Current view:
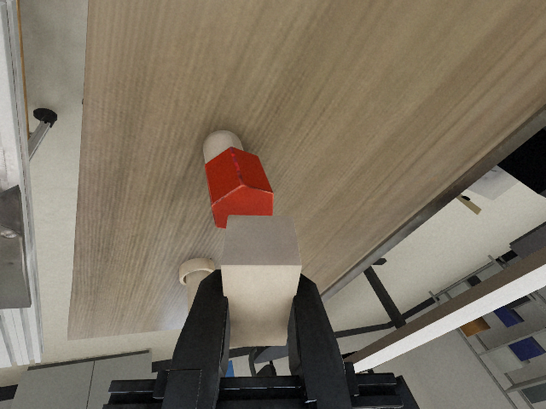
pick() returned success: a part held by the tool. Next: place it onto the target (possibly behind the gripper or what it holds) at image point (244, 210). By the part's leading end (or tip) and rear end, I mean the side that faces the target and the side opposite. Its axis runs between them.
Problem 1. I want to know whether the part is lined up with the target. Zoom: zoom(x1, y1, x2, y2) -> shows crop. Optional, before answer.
zoom(100, 150, 320, 370)
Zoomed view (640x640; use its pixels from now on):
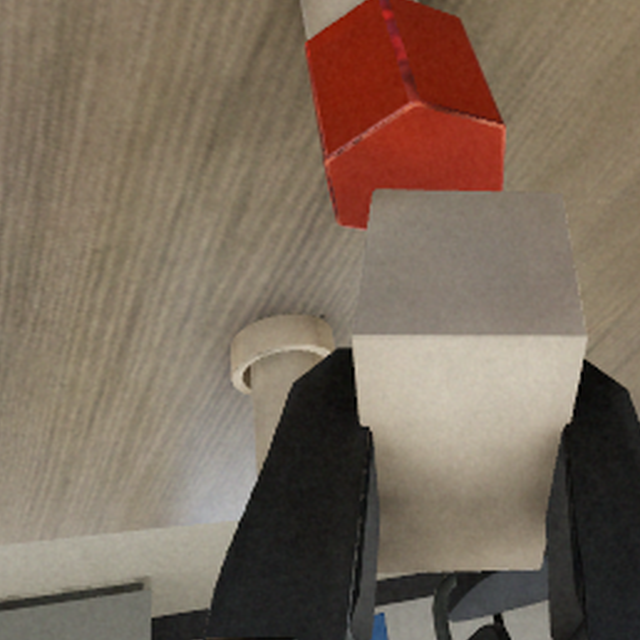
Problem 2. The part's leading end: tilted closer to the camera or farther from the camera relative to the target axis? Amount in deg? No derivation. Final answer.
Farther, 13°
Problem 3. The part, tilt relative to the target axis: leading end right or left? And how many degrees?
Right, 12°
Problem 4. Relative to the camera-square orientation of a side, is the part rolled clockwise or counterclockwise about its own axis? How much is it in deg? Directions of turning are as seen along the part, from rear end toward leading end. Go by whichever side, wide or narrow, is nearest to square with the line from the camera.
Clockwise, 2°
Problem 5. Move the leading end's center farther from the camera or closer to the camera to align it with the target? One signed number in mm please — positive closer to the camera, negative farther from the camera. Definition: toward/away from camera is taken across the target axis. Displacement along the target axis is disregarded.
-2.3
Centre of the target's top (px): (420,177)
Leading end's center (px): (462,324)
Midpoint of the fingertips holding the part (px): (464,383)
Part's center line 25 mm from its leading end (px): (463,451)
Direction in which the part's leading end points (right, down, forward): [-0.05, -0.59, 0.80]
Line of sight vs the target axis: 49°
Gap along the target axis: 39.0 mm
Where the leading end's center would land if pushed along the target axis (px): (418,170)
